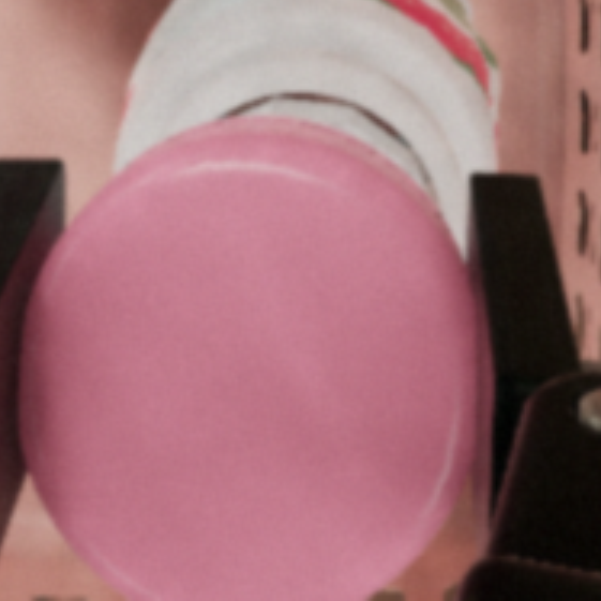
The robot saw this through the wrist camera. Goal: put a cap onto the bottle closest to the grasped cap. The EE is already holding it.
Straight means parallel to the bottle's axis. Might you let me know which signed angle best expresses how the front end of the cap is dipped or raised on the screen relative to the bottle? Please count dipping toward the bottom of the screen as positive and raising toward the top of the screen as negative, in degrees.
+4°
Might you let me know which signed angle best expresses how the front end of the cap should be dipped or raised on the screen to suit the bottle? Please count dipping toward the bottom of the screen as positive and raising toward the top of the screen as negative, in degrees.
-4°
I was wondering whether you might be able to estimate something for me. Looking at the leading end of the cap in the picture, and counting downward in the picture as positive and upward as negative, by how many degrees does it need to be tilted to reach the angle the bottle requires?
-4°
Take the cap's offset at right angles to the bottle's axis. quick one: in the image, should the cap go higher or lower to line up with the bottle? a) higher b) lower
b
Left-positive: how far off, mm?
2 mm
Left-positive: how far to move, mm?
-2 mm
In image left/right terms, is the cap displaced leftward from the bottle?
Yes
